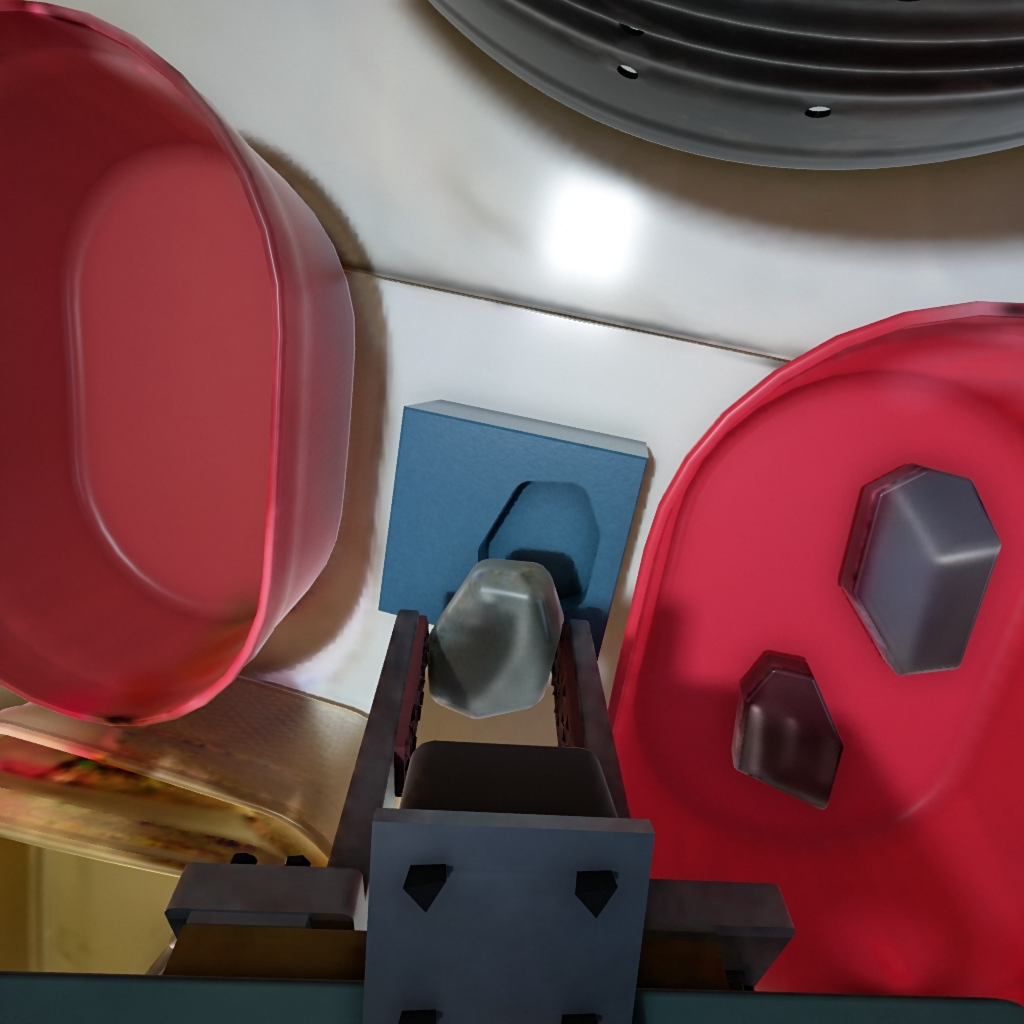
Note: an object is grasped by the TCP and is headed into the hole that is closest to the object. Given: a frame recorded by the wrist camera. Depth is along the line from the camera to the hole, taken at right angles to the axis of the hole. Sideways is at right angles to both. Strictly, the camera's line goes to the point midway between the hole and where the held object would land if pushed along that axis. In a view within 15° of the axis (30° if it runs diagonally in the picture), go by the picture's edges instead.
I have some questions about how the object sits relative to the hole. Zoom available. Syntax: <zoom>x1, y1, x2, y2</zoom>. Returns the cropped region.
<zoom>330, 410, 700, 780</zoom>
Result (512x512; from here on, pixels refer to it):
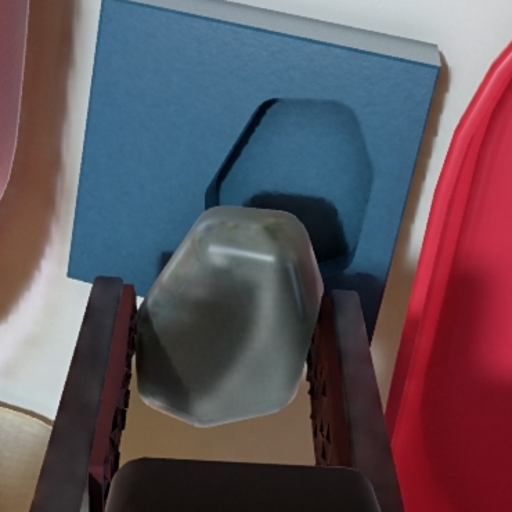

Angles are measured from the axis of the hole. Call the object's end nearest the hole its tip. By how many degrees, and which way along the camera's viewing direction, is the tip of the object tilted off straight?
4.5° toward the camera

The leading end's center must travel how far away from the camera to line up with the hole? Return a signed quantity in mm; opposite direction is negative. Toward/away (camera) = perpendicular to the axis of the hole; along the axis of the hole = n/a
-17.4

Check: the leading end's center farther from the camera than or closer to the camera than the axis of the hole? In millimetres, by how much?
farther, 17.4 mm

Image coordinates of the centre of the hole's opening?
(285,196)

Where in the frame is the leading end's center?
(235,292)

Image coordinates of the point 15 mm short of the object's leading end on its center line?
(217,333)

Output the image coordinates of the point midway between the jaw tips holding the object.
(224,320)

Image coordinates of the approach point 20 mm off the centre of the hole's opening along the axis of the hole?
(268,229)

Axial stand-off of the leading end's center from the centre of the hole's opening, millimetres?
15.9 mm

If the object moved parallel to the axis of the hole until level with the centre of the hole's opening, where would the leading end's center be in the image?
(251,262)

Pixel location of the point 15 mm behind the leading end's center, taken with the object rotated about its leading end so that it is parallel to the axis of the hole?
(217,327)

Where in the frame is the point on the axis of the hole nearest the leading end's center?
(271,222)
